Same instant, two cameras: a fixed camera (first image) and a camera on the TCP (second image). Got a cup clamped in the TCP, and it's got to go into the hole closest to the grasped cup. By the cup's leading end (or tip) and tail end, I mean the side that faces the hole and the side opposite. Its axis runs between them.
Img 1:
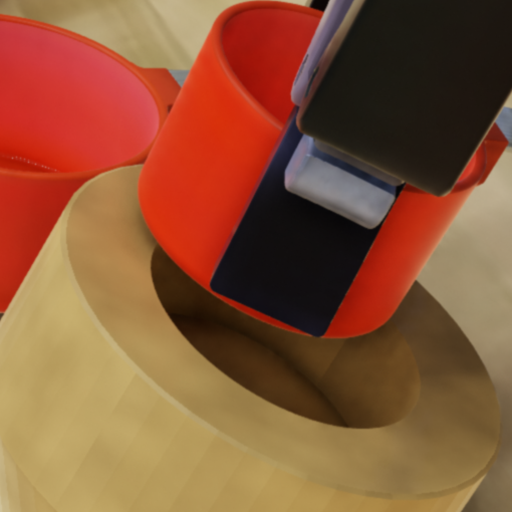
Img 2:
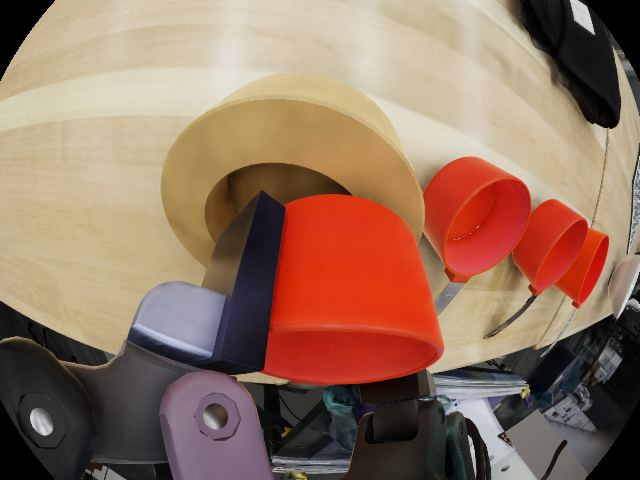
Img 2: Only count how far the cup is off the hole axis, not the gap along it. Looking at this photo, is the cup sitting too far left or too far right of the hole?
It's sitting too far right.
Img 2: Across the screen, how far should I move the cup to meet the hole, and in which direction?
17 mm to the left
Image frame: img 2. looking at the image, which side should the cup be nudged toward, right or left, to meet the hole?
left
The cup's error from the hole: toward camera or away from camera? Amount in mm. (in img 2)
Away from camera, 2 mm.
